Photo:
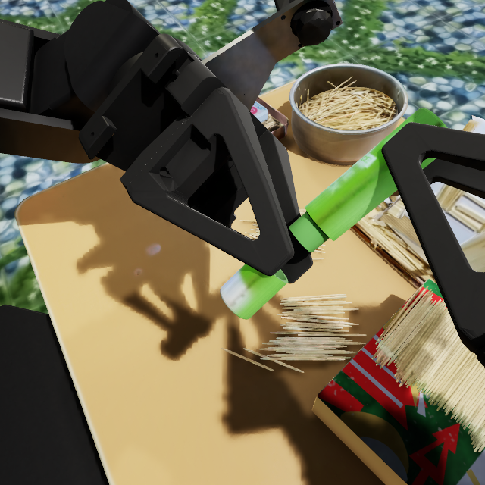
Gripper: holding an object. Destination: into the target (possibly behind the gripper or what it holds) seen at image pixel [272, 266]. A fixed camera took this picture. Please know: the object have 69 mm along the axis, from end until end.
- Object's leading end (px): (300, 239)
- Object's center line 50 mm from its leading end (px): (397, 158)
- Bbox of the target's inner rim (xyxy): [259, 253, 285, 280]
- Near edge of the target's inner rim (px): (269, 269)
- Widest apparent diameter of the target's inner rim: 37 px
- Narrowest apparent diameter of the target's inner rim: 8 px
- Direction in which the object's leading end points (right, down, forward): [-0.73, 0.64, 0.25]
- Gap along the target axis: 17 mm
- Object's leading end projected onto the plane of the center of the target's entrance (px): (272, 266)
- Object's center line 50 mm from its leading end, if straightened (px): (390, 152)
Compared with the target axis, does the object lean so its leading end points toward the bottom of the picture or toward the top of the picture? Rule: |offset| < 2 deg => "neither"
Up
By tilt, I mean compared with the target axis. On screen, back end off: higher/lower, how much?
Lower, 4°
